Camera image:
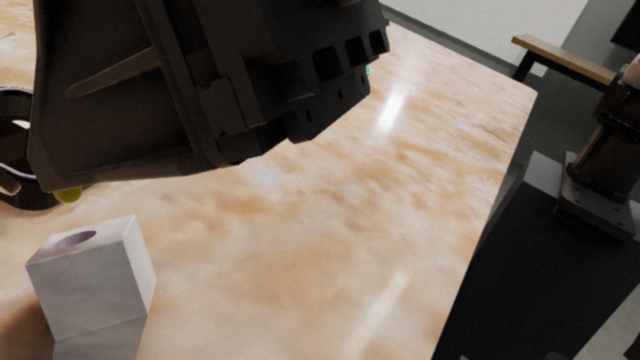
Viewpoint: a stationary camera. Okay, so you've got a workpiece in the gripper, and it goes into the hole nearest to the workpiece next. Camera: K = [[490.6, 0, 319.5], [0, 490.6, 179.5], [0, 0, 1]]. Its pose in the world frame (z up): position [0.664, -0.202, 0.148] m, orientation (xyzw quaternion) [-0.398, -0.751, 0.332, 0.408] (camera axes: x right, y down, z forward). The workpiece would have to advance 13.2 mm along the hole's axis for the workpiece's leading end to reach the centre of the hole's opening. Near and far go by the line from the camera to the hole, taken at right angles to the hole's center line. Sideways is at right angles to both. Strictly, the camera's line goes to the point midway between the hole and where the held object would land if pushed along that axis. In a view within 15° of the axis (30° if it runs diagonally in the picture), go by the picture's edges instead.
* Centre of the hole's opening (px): [75, 239]
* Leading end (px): [72, 202]
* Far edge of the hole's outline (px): [73, 234]
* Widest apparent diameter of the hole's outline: 46 px
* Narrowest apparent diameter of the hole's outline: 10 px
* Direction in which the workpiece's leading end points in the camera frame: [0.21, 0.93, 0.29]
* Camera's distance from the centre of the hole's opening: 17.9 cm
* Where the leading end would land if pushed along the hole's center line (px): [86, 241]
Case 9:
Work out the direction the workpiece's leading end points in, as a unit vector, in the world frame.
[-0.02, 0.56, -0.83]
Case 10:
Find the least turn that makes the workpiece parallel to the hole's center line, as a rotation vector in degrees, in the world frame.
[0, -1, -1]
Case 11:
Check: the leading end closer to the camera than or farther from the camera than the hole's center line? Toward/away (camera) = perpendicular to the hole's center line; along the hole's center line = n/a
Closer
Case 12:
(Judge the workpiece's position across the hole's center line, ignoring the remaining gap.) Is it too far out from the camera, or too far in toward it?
Too far in toward the camera, 7 mm.
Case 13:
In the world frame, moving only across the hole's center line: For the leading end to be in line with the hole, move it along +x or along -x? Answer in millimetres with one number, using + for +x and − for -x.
-2
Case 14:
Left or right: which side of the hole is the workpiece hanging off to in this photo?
right
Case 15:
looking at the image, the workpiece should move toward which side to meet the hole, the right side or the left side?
the left side
